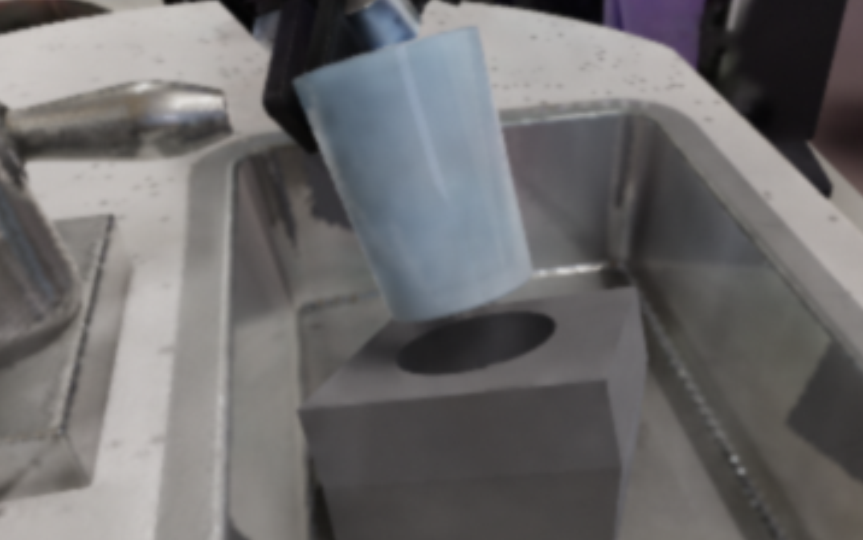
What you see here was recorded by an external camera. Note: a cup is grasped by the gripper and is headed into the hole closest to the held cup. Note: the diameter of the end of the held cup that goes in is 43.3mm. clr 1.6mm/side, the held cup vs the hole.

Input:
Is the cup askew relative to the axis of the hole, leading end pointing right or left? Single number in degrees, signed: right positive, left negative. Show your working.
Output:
Leading end at [462, 295]
50 mm back along its center line: [404, 114]
If it were straight, that would be at [417, 111]
The difference has a component of 12.9 px left
At about 3.89 px/mm, that's 12.9 / 3.89 = 3.3 mm
Its rear end leans asin(3.3 / 50) = 4° that way, so its leading end points right
Final answer: 4
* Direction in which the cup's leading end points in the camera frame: [0.27, 0.90, 0.33]
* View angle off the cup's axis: 77 degrees
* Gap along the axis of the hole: 13.9 mm
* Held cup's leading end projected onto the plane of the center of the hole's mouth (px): [473, 340]
